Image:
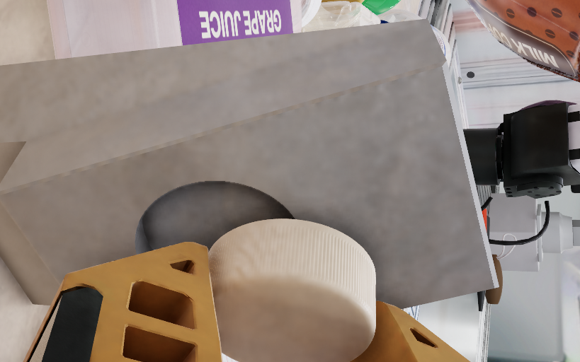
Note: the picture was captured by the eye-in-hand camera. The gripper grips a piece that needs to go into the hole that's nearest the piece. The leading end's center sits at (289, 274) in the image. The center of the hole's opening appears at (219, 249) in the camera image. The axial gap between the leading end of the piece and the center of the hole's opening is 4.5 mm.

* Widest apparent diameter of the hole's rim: 170 px
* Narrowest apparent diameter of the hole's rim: 128 px
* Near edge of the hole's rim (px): (222, 181)
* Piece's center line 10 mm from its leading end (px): (286, 314)
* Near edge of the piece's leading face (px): (296, 218)
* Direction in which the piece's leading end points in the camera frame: [0.08, -0.68, 0.73]
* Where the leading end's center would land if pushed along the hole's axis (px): (289, 259)
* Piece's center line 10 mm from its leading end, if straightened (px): (289, 309)

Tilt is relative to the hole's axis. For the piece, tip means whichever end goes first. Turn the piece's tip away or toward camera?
away

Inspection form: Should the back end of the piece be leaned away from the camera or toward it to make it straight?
The back end should be leaned 11° toward the camera.

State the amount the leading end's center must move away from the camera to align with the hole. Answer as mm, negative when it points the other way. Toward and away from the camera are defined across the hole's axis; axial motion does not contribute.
-1.5

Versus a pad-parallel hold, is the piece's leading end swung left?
No
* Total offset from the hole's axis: 15.3 mm
